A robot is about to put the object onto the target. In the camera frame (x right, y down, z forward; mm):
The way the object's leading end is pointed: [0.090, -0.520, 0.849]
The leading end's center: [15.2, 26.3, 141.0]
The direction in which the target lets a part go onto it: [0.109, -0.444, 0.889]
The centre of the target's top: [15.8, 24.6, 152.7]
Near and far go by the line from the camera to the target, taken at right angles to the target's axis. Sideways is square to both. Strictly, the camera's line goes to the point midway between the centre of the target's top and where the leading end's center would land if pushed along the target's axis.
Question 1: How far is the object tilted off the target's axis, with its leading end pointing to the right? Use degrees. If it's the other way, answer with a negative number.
-1
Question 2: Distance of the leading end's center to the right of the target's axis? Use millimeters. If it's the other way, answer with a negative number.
0.7
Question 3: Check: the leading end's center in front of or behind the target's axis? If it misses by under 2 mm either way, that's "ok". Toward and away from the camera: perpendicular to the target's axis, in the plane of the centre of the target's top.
In front
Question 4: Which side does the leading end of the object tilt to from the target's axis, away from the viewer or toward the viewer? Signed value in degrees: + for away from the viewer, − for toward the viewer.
-5
